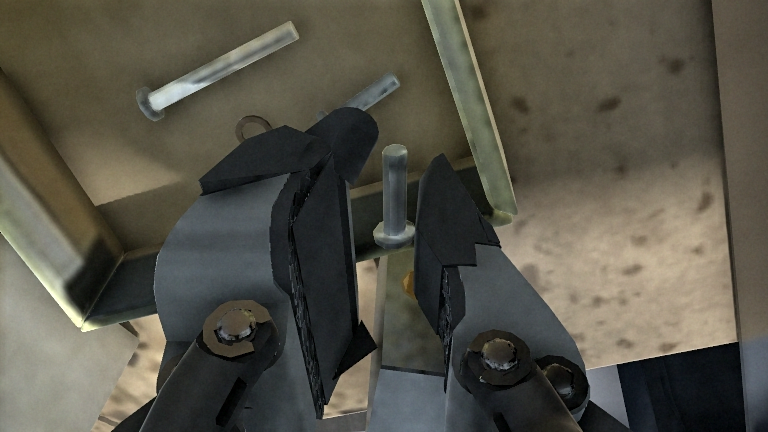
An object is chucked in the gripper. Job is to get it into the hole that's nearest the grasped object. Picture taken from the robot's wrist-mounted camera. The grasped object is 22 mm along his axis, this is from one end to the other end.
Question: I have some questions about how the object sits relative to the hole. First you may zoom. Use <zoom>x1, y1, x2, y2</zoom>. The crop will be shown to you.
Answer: <zoom>270, 80, 550, 360</zoom>
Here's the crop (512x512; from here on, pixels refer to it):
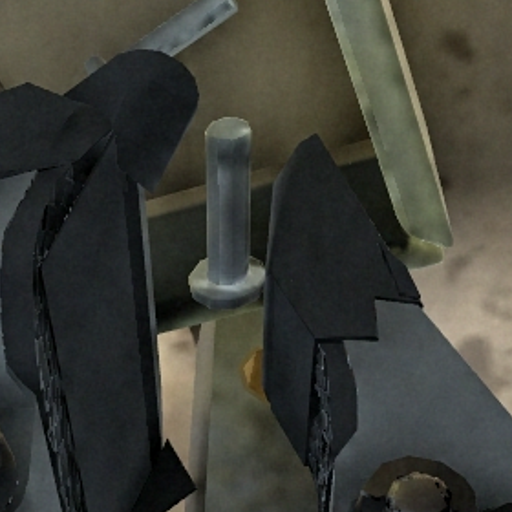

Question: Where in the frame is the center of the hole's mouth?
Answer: (292, 374)

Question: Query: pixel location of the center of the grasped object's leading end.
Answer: (228, 285)

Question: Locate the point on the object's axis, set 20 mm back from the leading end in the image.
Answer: (228, 149)

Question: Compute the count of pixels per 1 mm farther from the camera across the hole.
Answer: 5.0

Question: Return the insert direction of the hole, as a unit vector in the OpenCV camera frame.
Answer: [-0.14, 0.83, 0.55]

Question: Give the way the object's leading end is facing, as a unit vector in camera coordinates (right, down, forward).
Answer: [0.01, 0.78, 0.63]

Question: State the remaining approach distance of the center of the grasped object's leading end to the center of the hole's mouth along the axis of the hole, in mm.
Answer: 11 mm

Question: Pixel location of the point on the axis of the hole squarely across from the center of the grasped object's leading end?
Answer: (308, 307)

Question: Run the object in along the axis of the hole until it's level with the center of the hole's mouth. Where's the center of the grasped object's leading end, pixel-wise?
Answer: (215, 352)

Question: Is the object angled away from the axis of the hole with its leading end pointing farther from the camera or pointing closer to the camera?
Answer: Farther

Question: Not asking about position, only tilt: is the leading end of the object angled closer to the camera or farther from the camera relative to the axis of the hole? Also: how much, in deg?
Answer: Farther, 7 degrees

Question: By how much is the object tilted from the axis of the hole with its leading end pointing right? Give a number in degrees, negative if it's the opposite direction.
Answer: 8

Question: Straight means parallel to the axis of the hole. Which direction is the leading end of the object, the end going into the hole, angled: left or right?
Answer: right

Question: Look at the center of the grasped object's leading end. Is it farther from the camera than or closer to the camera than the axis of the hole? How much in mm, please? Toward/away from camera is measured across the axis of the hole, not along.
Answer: Farther, 1 mm

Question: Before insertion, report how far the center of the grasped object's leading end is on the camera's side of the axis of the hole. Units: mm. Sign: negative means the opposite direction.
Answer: -1
